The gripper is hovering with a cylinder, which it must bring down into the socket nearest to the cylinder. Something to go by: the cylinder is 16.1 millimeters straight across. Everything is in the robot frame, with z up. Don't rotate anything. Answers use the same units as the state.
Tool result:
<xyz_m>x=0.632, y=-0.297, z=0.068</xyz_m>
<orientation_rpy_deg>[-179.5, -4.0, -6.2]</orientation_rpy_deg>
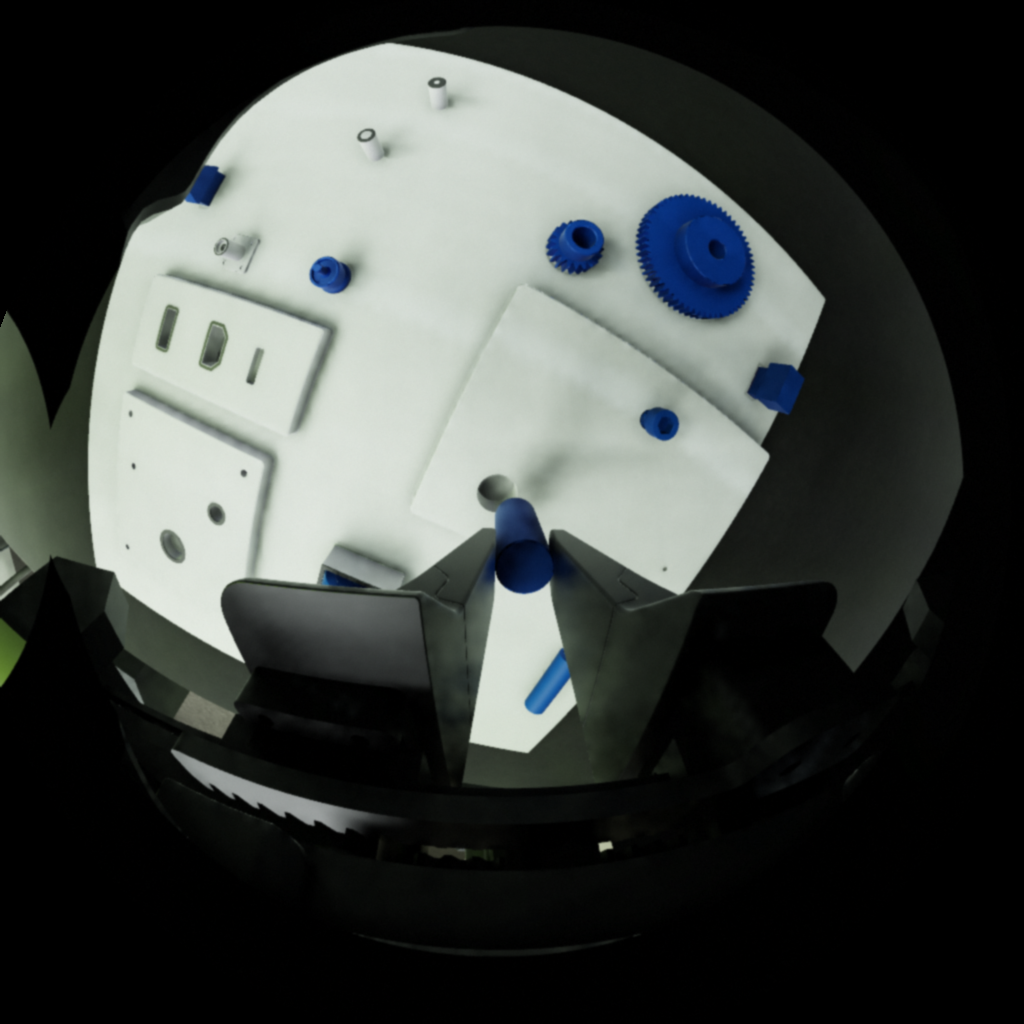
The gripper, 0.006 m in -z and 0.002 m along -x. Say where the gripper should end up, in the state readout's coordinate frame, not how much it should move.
x=0.630, y=-0.297, z=0.062
